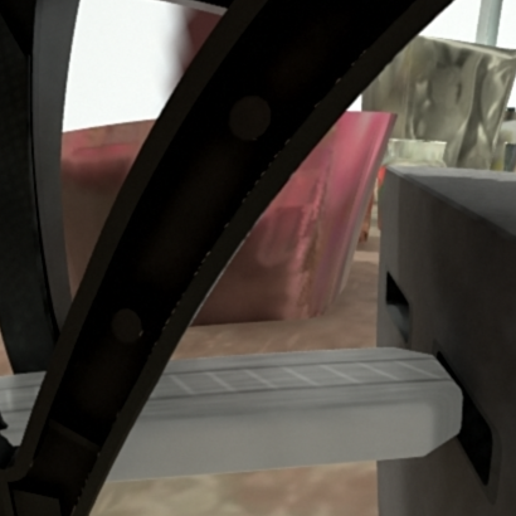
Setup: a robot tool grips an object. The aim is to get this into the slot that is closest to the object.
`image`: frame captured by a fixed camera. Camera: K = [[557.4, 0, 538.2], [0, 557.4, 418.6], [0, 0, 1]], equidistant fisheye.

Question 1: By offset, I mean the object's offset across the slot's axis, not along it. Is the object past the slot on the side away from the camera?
Yes

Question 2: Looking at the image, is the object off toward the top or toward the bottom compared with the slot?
It's off toward the top of the image.

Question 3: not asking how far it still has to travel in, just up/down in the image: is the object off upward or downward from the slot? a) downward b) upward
b
